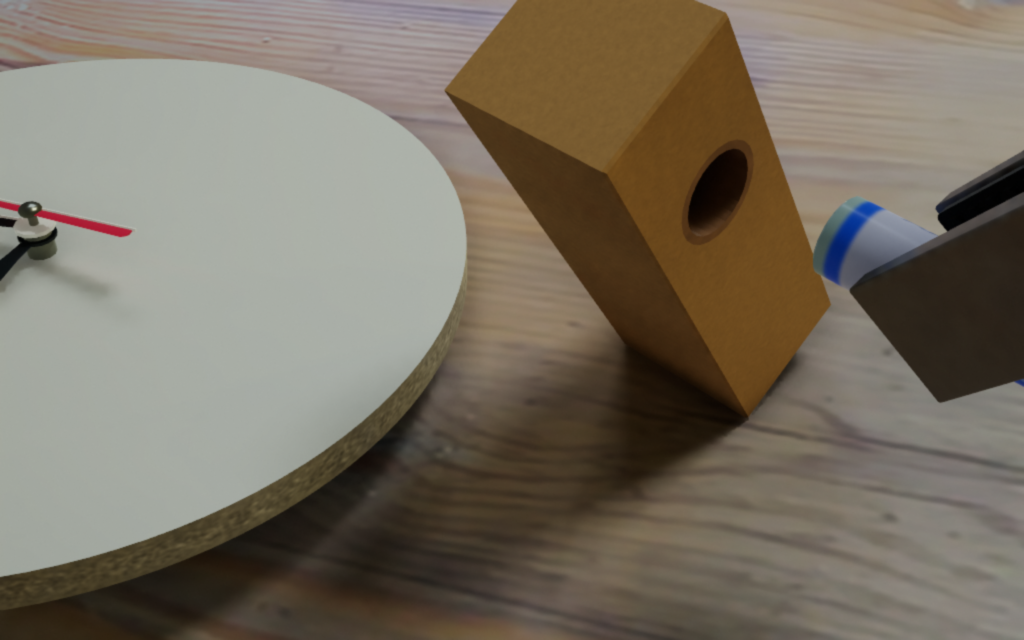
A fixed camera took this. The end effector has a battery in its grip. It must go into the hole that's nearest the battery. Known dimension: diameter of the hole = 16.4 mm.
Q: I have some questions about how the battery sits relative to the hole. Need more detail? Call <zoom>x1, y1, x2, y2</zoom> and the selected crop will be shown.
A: <zoom>620, 10, 950, 340</zoom>
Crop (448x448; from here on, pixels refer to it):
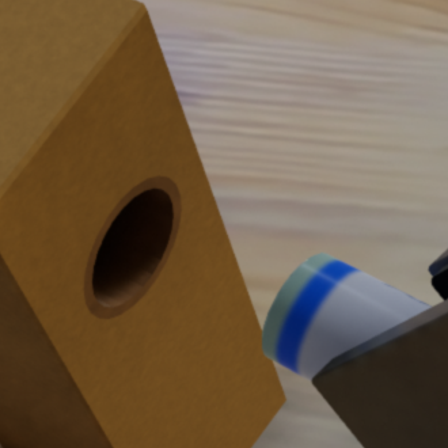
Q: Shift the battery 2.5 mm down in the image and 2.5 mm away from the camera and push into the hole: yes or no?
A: No. Swing the battery's tail end 3° towards the camera, pivoting on its leading end. Then make that move, and guide it straight in.
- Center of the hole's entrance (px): [133, 248]
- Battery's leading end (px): [293, 304]
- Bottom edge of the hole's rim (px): [103, 306]
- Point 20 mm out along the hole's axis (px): [263, 313]
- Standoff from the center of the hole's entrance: 23.9 mm
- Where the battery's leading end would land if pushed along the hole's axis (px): [134, 226]
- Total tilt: 3°
